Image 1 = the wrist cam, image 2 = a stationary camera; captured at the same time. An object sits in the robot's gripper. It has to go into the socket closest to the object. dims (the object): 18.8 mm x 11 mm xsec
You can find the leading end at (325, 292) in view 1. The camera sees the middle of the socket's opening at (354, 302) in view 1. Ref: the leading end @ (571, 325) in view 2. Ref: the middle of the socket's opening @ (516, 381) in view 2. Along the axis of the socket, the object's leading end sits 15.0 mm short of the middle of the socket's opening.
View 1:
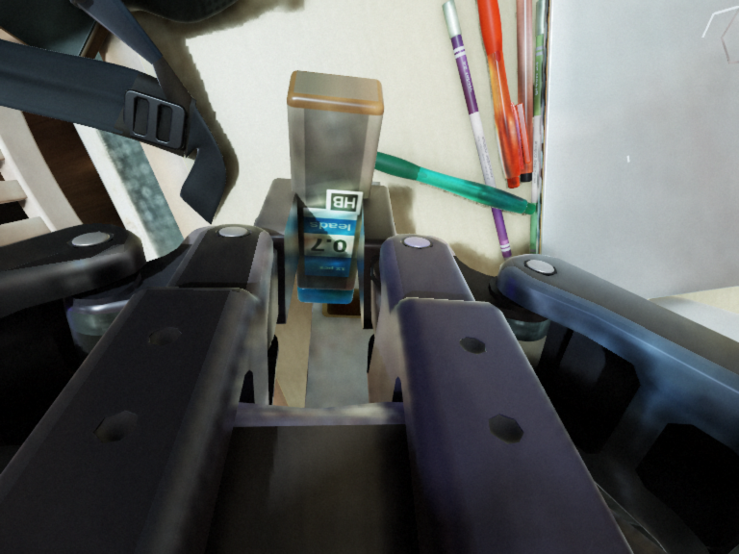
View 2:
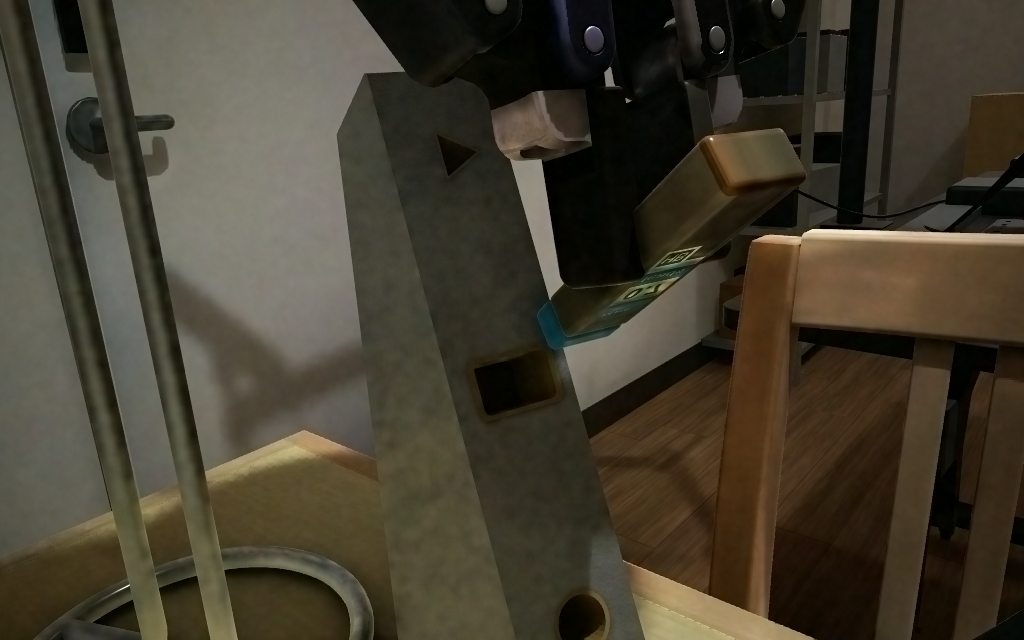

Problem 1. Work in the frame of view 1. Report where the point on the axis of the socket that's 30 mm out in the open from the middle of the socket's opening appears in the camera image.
(362, 244)
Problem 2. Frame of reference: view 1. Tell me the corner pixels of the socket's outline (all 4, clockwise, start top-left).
(327, 289), (379, 292), (382, 316), (327, 314)
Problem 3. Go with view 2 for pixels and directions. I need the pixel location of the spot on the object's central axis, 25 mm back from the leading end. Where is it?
(619, 282)
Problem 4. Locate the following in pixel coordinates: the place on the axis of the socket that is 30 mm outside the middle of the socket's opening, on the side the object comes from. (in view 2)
(571, 364)
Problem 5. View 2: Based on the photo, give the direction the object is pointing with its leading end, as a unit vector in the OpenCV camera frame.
[-0.35, 0.39, 0.85]
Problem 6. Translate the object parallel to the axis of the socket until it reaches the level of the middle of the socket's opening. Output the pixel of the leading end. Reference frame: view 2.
(545, 336)
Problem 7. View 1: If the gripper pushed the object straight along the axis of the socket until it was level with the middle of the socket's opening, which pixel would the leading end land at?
(323, 319)
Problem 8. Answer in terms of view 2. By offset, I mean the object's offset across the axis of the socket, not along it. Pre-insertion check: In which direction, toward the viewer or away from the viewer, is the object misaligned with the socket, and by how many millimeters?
Away from the viewer, 13 mm
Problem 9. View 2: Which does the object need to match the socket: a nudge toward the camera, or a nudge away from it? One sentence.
It needs a nudge toward the camera.
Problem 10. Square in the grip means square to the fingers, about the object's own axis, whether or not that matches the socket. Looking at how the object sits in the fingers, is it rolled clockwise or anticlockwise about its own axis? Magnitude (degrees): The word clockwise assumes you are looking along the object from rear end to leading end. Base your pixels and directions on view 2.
0°
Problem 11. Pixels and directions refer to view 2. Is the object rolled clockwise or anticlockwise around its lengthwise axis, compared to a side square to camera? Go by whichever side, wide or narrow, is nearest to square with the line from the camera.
clockwise
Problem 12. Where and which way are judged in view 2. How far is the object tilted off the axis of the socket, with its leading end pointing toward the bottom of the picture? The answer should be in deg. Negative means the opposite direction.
+11
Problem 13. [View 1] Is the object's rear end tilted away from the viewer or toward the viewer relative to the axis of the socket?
toward
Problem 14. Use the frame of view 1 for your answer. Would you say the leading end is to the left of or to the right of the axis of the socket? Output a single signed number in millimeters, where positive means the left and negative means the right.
+11
